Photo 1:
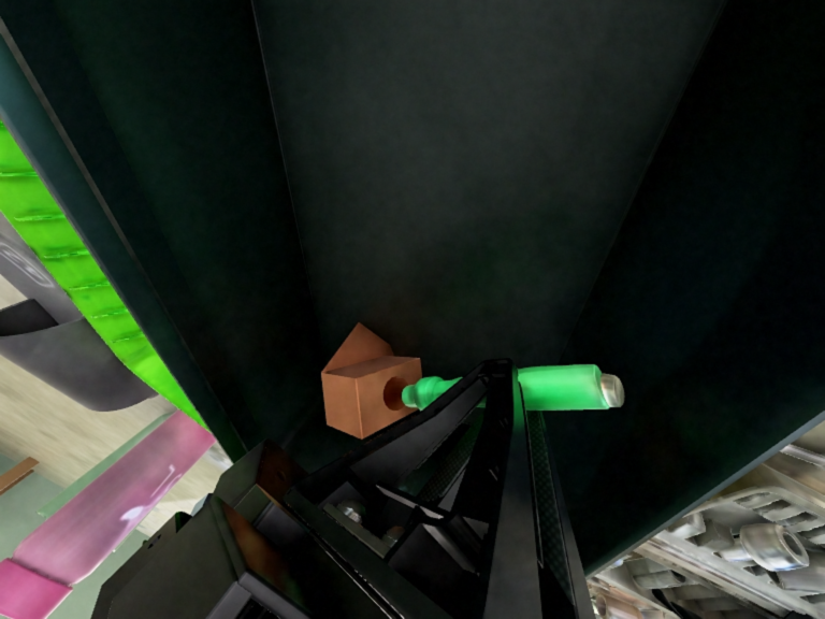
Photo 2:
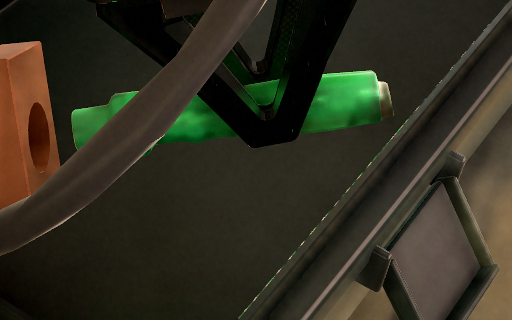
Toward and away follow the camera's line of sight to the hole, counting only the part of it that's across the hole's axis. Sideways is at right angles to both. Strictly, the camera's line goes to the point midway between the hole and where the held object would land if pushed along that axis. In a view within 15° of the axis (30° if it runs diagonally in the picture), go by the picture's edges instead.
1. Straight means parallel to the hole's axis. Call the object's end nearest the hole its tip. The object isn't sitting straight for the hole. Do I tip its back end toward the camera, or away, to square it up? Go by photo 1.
Away
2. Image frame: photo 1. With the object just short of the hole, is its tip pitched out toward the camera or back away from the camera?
Back away from the camera
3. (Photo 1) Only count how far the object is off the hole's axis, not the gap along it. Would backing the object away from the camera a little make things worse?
No
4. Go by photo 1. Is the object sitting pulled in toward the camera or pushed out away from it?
Pulled in toward the camera, 0.9 mm.
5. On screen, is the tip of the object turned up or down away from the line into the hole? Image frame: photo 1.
down
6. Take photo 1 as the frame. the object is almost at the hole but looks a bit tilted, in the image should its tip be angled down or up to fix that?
its tip should be angled up.
